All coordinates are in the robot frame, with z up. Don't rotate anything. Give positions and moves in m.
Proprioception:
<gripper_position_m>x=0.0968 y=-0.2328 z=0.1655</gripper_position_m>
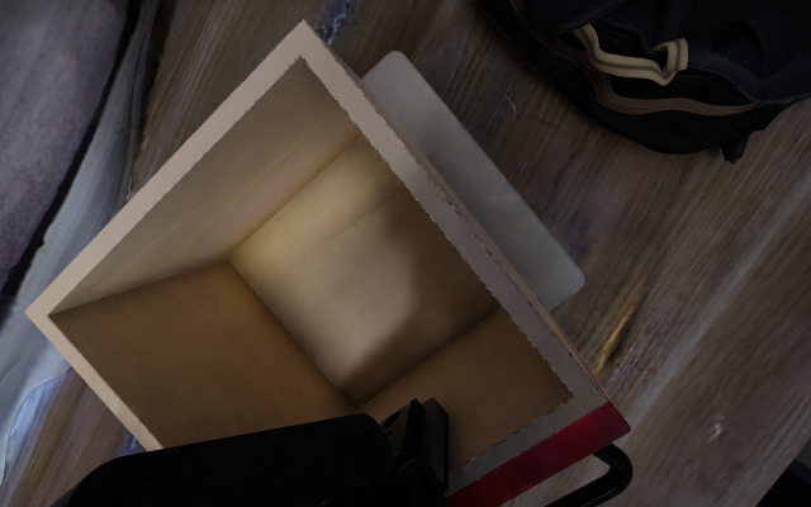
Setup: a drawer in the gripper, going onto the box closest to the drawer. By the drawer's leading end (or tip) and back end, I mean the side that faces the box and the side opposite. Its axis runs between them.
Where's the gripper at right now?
x=0.0968 y=-0.2328 z=0.1655
